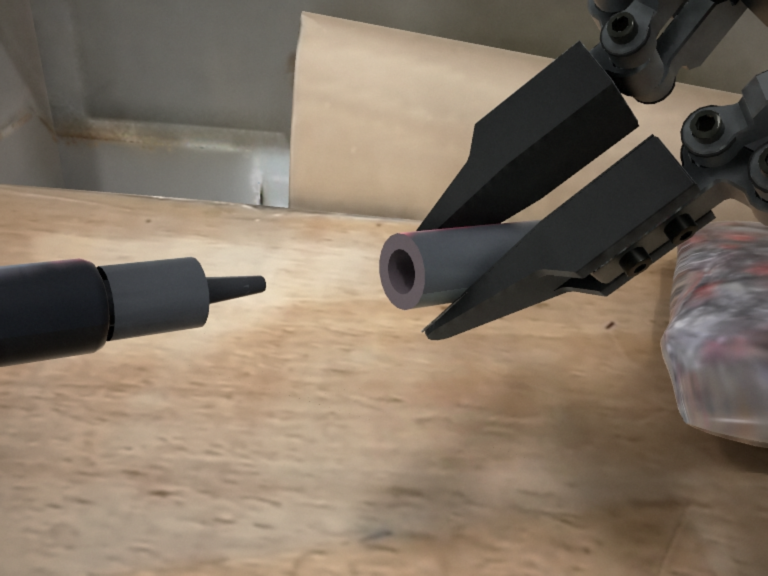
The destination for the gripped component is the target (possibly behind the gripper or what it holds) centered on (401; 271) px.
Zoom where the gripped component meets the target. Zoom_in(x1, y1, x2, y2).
zoom_in(90, 10, 550, 470)
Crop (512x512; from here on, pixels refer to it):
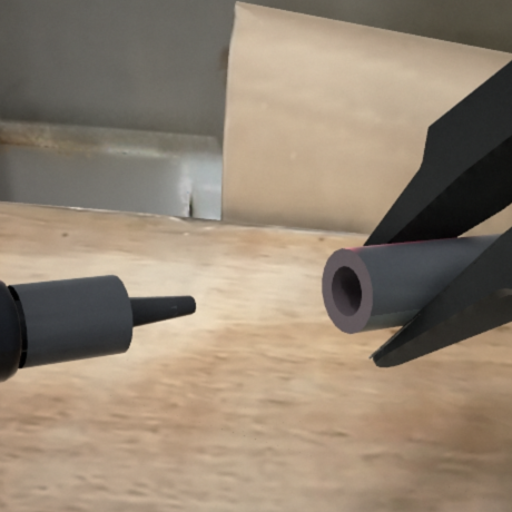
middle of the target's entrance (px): (346, 291)
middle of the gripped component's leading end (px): (192, 304)
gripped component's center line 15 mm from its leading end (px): (100, 316)
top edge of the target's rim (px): (343, 265)
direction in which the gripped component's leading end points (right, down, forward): [0.82, -0.12, 0.56]
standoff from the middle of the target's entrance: 32.6 mm
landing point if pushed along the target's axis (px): (360, 284)
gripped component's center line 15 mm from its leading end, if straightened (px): (100, 315)

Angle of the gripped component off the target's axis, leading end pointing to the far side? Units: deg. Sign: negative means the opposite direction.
-0.6

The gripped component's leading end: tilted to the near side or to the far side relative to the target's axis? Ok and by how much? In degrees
near side, 0.6 deg

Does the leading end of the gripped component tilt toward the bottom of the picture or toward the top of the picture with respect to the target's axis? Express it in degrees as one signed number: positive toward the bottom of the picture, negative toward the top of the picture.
-0.2

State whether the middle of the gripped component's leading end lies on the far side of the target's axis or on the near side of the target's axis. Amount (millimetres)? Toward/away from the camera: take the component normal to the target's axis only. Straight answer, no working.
near side, 4.5 mm

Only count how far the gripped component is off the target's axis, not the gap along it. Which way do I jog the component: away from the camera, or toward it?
away

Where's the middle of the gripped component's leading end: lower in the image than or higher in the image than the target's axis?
higher
